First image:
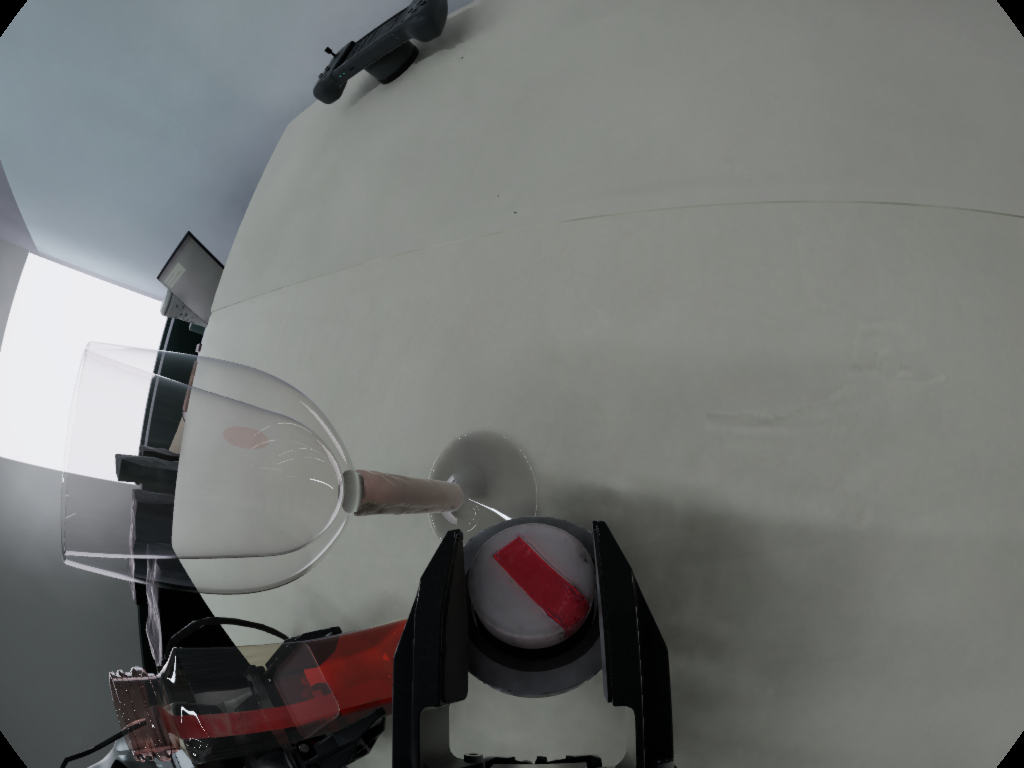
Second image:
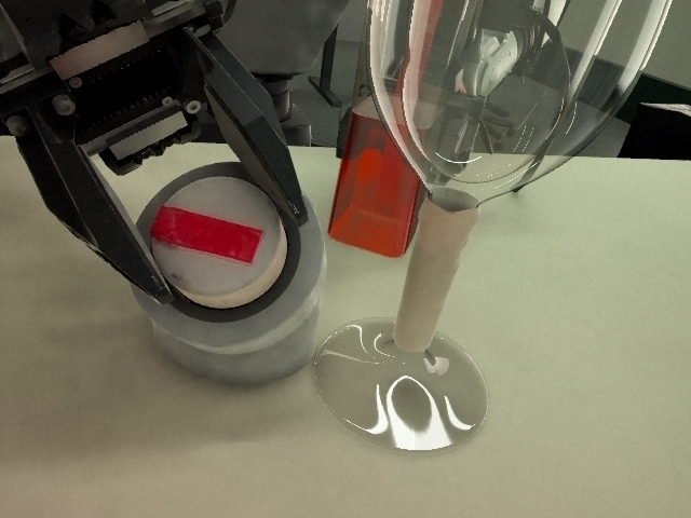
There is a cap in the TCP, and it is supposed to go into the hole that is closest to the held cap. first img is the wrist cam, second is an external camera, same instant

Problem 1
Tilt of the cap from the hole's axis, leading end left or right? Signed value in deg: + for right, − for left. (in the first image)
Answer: 1
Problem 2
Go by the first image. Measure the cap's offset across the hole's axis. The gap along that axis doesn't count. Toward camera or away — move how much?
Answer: 1.9 mm toward the camera.
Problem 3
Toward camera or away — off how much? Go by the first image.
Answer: 1.9 mm away from the camera.
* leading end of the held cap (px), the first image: (533, 592)
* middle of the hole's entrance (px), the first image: (534, 599)
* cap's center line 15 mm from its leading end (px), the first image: (531, 576)
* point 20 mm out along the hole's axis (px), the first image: (533, 580)
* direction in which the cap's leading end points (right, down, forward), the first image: [0.08, 0.72, 0.69]
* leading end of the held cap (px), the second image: (226, 249)
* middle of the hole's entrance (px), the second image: (225, 247)
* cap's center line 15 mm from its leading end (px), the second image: (215, 232)
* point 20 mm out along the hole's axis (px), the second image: (208, 225)
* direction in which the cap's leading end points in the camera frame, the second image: [-0.01, 0.31, 0.95]
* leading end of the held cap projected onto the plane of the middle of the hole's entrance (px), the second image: (228, 251)
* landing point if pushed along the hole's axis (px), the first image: (533, 594)
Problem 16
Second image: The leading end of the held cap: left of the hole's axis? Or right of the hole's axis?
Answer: right
